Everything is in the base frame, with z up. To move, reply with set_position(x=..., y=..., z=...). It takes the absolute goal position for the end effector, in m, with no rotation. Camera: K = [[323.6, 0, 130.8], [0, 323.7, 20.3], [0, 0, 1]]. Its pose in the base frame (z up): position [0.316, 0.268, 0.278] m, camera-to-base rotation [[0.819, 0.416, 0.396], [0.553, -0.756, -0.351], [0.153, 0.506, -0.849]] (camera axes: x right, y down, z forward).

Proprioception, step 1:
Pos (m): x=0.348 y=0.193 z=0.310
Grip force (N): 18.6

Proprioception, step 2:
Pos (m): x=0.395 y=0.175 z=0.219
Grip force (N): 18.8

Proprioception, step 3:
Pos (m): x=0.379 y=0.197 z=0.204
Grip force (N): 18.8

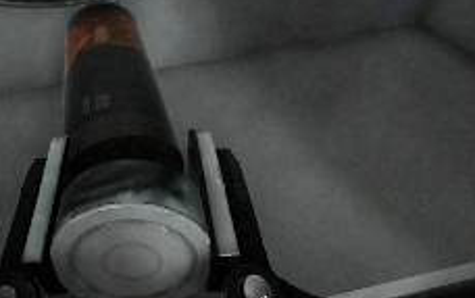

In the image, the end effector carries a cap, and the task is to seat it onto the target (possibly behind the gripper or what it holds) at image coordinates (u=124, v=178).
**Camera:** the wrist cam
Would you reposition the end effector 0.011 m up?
set_position(x=0.379, y=0.197, z=0.215)

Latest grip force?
18.8 N

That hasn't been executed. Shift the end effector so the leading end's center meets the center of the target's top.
set_position(x=0.381, y=0.193, z=0.190)
